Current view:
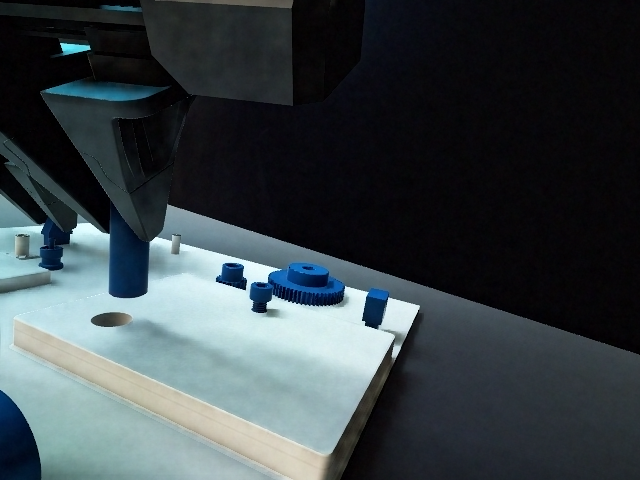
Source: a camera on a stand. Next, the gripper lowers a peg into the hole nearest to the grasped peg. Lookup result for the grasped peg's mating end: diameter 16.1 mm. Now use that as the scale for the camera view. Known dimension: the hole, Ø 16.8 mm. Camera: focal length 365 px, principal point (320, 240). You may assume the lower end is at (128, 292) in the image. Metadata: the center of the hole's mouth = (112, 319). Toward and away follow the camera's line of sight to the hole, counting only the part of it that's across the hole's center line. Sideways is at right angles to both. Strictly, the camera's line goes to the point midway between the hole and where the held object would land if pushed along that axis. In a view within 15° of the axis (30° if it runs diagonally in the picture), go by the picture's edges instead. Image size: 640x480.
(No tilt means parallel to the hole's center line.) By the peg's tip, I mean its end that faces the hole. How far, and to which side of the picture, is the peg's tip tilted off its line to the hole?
2° to the right

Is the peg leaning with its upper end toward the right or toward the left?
Its upper end is leaning toward the left.

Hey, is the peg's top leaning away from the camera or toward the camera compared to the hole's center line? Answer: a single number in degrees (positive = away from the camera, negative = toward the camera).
-1

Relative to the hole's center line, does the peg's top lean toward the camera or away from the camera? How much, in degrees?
1° toward

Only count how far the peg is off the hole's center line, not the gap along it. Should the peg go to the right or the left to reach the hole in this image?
The left
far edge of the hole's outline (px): (113, 311)
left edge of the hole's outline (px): (90, 319)
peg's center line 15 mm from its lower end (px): (129, 261)
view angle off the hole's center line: 67°
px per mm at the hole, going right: 2.5
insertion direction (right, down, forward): [-0.15, 0.97, 0.16]
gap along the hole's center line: 13.8 mm
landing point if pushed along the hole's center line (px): (126, 320)
